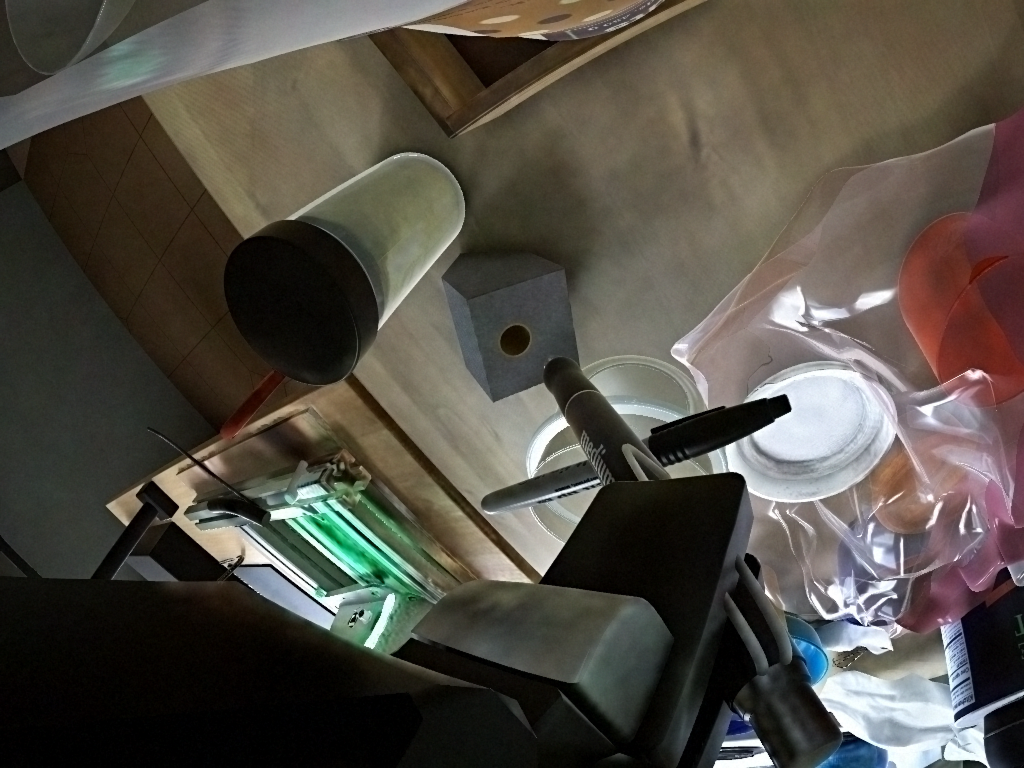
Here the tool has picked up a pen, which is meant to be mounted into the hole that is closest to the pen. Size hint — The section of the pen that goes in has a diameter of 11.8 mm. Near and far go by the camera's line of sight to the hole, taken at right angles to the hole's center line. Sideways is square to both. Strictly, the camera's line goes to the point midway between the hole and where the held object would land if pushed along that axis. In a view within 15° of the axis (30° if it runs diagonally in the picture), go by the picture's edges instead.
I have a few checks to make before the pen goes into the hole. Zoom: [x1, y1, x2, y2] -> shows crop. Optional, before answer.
[470, 250, 660, 440]
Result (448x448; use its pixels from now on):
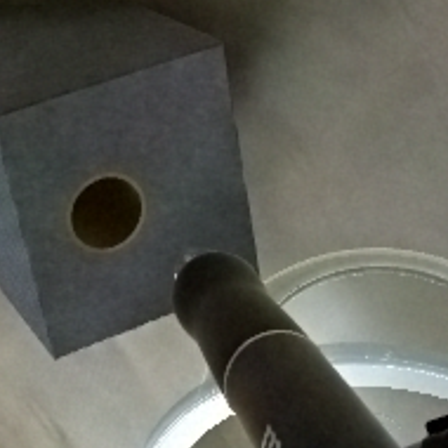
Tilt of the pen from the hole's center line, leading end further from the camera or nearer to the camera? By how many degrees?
Further, 18 degrees
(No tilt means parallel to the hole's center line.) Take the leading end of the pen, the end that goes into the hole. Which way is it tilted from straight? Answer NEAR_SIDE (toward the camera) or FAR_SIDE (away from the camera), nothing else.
FAR_SIDE
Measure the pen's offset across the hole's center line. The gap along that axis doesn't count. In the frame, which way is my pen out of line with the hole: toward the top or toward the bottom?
top
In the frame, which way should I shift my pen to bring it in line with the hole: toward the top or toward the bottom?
bottom
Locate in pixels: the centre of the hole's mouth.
(106, 213)
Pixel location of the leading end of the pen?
(189, 257)
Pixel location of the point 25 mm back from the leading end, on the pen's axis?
(223, 306)
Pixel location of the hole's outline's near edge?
(81, 191)
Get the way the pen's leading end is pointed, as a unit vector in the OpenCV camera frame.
[-0.10, -0.29, 0.95]
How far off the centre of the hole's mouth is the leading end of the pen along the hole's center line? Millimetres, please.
25.4 mm
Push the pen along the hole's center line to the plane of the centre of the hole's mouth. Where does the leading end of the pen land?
(121, 200)
